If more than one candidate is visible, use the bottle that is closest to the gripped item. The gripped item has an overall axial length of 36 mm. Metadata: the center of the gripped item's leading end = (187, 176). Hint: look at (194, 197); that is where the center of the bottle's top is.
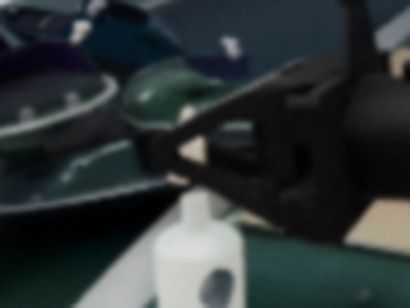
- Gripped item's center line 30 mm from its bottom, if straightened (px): (182, 120)
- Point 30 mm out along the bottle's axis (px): (190, 141)
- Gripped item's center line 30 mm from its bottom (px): (185, 120)
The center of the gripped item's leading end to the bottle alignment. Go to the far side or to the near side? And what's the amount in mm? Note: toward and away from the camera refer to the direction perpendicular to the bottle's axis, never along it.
Hard to tell from this view: somewhere between 15.0 mm to the near side and 5.0 mm to the far side. I'd look again from closer, or from another side.
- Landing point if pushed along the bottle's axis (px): (188, 198)
